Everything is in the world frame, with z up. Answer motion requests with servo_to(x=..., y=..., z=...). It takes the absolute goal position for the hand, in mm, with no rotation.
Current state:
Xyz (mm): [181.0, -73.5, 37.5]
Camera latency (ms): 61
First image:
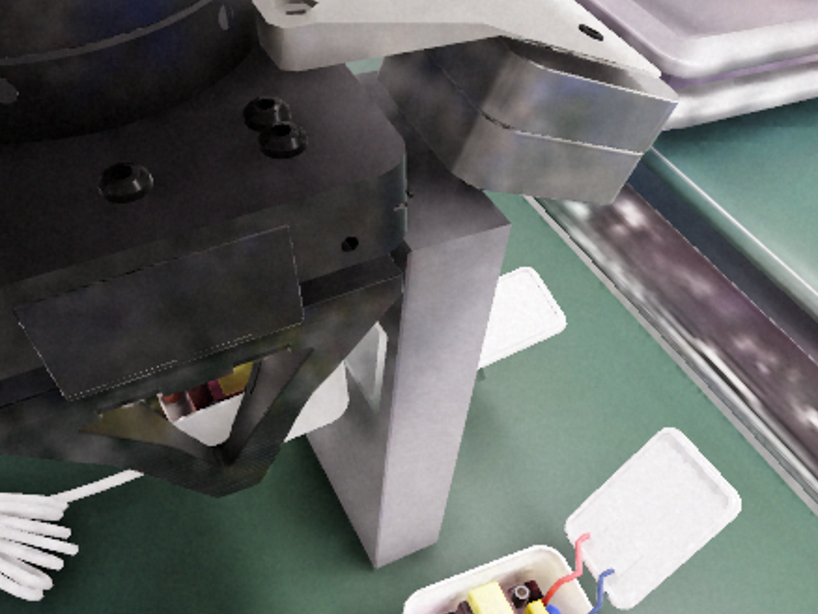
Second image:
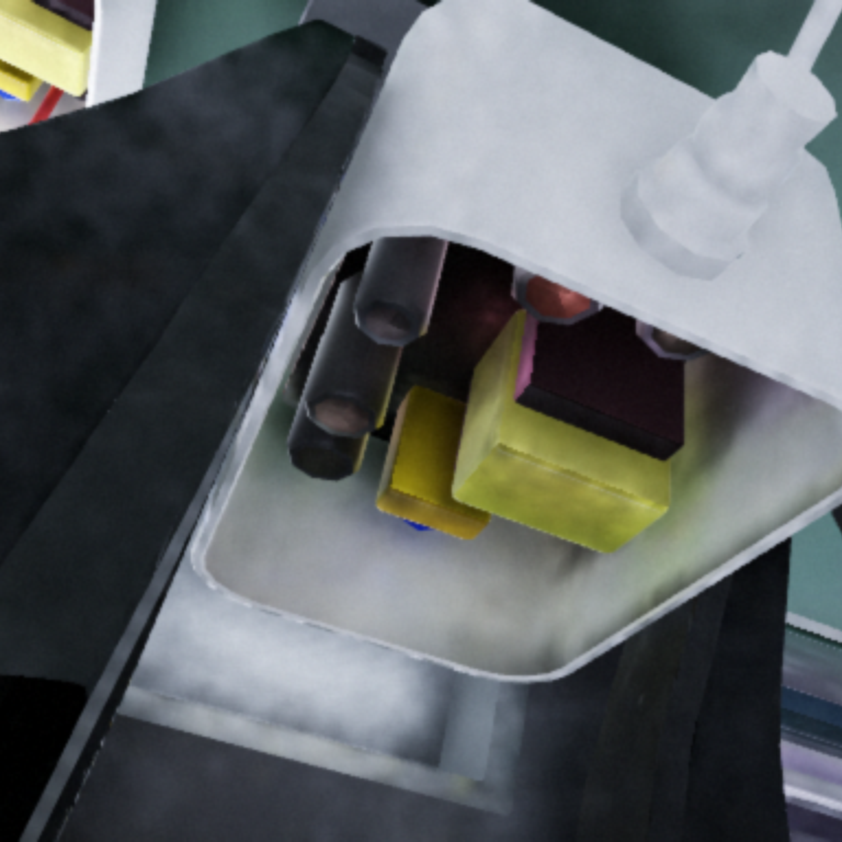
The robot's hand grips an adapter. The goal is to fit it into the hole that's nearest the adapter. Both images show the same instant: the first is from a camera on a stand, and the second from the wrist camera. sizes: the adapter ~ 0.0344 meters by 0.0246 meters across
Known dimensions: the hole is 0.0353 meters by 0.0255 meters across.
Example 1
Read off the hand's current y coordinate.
-73.5 mm

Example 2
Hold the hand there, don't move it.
servo_to(x=181.0, y=-73.5, z=37.5)
